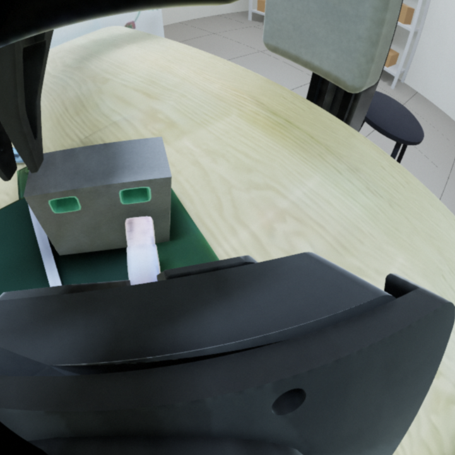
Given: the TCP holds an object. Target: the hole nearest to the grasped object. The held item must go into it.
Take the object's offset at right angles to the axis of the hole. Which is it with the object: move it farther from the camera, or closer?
Move it closer to the camera, 4.3 mm.

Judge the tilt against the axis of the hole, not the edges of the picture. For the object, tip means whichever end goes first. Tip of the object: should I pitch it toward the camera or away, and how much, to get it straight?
Toward, 6°

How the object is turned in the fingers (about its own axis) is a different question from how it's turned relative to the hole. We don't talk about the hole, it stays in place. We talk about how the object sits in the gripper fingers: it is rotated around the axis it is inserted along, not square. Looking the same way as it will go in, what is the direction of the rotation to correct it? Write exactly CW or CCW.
CCW

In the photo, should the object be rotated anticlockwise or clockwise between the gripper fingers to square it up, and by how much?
It should be rotated 6° anticlockwise between the fingers.

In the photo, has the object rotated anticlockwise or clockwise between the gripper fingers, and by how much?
It has rotated 6° clockwise between the fingers.
